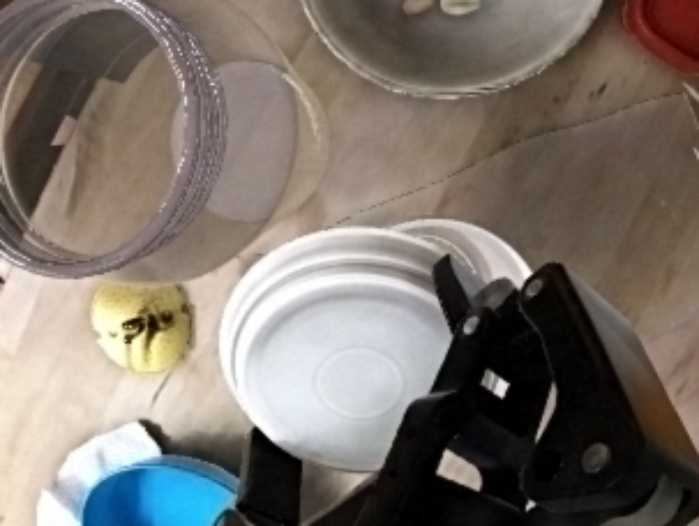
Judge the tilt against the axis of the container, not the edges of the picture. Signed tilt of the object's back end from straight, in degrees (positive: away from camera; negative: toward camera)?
+12°
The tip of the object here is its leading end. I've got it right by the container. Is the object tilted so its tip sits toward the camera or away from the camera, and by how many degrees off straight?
Tip toward the camera, 12°
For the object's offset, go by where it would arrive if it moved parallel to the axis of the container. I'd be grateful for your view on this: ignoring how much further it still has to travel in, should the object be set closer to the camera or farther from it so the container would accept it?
farther
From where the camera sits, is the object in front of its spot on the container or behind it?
in front
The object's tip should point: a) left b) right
a
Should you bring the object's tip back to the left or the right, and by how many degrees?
The left, 4°
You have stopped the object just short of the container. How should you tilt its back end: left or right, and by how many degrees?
Right, 4°
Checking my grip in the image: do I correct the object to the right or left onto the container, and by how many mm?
Right, 27.7 mm
